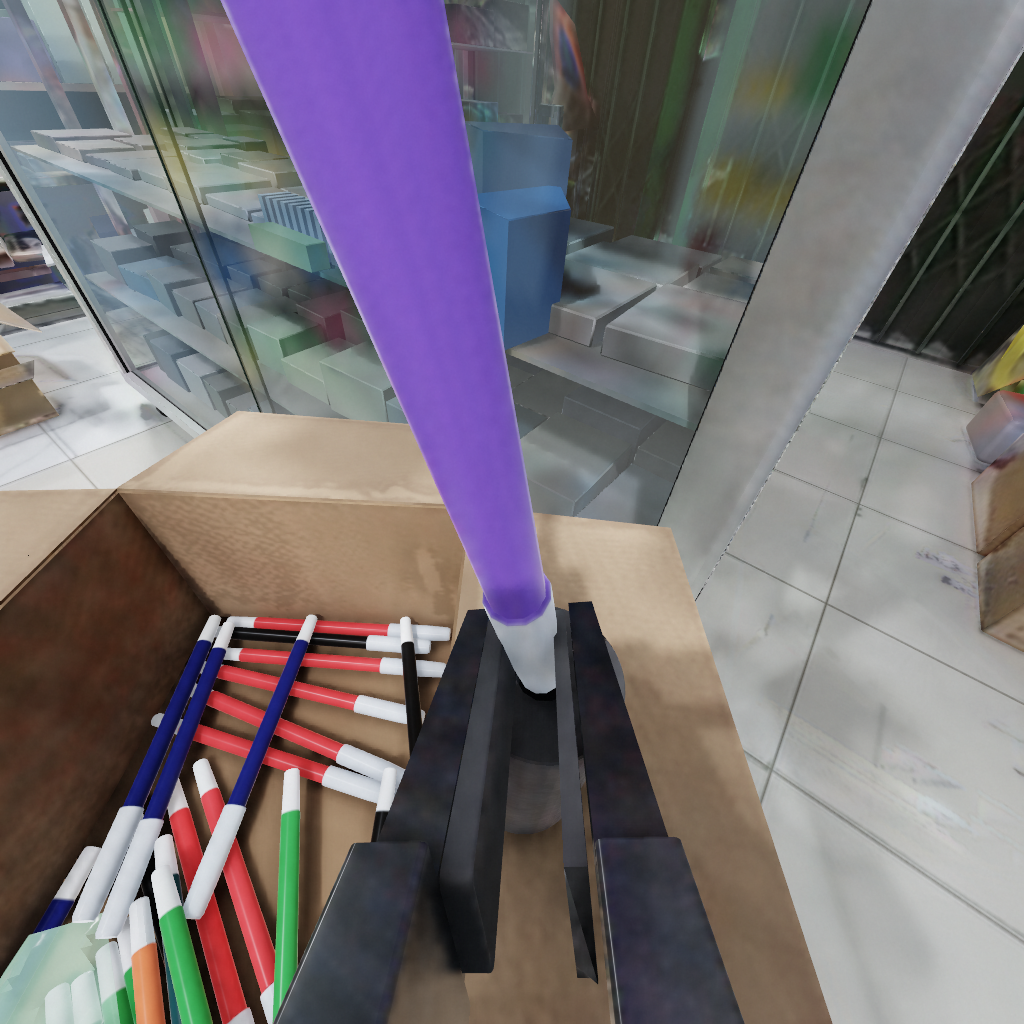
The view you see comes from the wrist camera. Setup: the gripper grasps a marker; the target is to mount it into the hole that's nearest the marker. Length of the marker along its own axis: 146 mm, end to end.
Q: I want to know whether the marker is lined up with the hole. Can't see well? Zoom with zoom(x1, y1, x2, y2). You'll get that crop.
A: zoom(460, 550, 660, 750)
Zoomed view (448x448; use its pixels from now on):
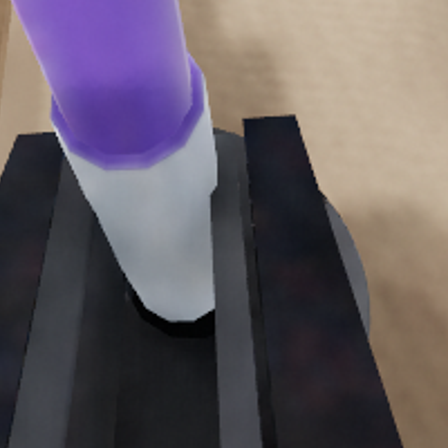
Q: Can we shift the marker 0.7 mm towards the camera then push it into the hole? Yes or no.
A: No. That move goes the wrong way. Swing the marker's back end 8.0 degrees right and 12.8 degrees away from the camera, pivoting on its bottom. Shift the marker 0.7 mm away from the camera. Then slide it straight in.
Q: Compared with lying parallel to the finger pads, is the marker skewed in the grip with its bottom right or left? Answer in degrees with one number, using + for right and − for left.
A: 0.2
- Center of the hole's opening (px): [186, 276]
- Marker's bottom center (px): [181, 277]
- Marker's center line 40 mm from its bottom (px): [126, 94]
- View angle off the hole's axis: 26.5 degrees
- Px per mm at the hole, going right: 10.8
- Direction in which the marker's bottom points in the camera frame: [0.14, 0.57, 0.81]
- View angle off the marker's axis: 15.8 degrees
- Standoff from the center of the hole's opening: 1.1 mm
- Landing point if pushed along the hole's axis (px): [180, 282]
